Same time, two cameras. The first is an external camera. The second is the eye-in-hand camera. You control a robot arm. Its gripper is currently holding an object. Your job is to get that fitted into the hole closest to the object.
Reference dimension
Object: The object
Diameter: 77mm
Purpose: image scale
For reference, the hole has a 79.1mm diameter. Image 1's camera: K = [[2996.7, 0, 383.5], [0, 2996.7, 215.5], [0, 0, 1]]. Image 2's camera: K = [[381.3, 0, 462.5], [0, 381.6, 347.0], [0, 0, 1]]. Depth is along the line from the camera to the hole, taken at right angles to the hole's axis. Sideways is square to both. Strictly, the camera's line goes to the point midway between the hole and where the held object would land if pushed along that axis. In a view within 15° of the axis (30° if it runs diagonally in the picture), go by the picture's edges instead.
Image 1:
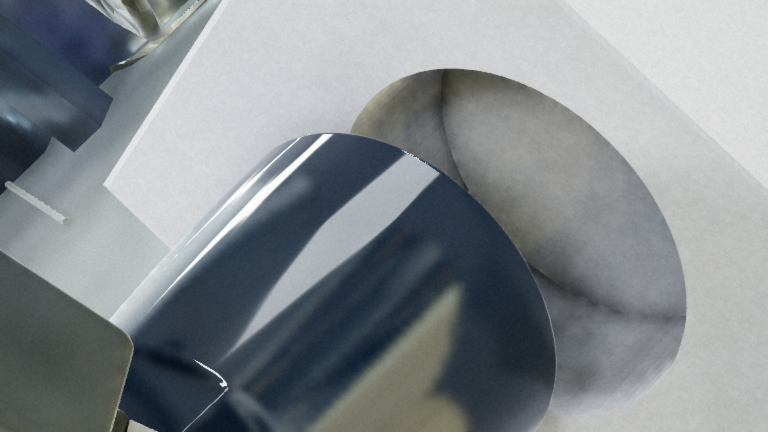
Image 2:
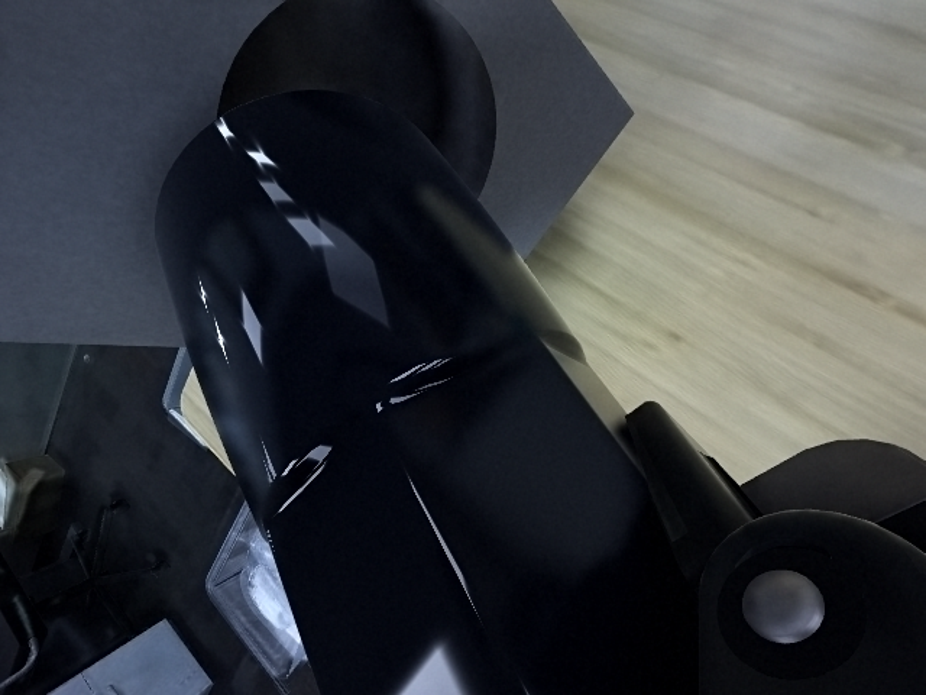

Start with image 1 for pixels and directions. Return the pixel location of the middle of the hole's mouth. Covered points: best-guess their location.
(508, 246)
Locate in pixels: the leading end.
(392, 299)
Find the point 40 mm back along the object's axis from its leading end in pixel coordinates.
(276, 408)
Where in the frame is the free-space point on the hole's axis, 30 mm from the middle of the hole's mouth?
(426, 327)
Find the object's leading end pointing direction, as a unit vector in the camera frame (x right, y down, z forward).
[0.55, -0.50, 0.67]
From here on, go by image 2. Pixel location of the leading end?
(331, 248)
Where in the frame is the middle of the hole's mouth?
(379, 168)
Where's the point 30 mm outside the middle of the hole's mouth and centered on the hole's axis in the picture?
(426, 226)
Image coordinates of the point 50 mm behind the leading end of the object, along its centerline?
(407, 383)
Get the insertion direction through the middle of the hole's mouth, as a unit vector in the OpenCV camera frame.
[-0.50, -0.71, 0.50]
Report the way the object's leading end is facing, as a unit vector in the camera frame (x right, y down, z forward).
[-0.49, -0.70, 0.51]
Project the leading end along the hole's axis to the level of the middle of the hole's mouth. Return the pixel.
(318, 224)
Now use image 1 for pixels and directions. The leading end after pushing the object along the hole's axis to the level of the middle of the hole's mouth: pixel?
(424, 269)
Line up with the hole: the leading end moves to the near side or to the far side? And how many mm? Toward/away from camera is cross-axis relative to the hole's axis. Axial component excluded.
Near side, 23 mm
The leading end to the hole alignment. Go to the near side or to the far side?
Near side
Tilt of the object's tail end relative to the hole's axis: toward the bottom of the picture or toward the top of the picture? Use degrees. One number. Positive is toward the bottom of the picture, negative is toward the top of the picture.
-1
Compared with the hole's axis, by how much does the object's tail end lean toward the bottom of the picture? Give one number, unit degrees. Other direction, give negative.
-1
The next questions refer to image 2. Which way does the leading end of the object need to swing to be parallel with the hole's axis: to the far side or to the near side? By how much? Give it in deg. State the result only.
Near side, 1°
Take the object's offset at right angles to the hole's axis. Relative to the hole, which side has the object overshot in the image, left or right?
Left
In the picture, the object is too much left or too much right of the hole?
Too much left
